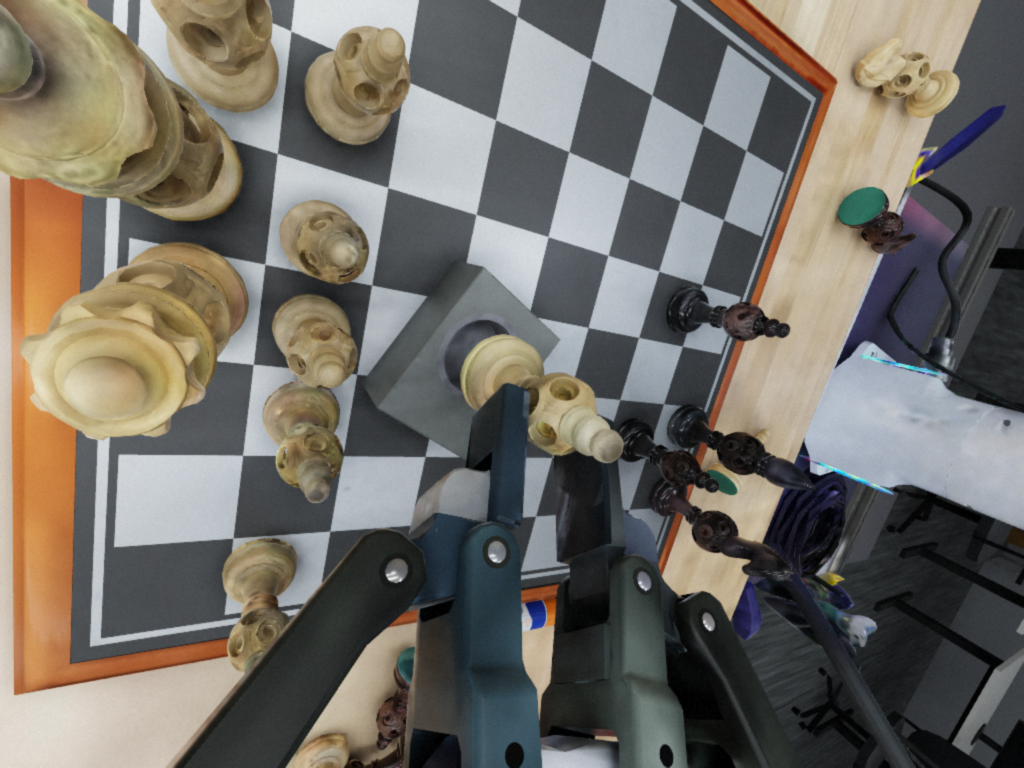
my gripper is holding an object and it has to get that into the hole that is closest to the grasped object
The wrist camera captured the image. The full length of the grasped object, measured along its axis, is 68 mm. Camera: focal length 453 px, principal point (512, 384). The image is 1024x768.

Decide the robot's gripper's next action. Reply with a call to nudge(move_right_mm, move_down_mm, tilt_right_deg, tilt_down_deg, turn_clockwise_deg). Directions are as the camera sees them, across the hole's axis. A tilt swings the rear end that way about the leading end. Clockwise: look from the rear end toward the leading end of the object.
nudge(7.3, 3.5, 3, 3, 0)

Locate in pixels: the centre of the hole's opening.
(480, 357)

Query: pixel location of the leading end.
(497, 374)

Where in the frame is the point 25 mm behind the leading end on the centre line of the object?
(530, 395)

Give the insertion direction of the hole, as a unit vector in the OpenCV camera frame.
[-0.46, -0.31, 0.83]

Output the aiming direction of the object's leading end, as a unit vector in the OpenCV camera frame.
[-0.42, -0.27, 0.87]

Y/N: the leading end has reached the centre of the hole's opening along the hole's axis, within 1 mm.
No

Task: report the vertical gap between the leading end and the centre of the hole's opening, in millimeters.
31.5

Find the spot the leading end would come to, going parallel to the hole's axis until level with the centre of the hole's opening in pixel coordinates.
(463, 352)

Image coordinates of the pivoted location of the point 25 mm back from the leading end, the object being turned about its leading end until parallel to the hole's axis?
(533, 398)
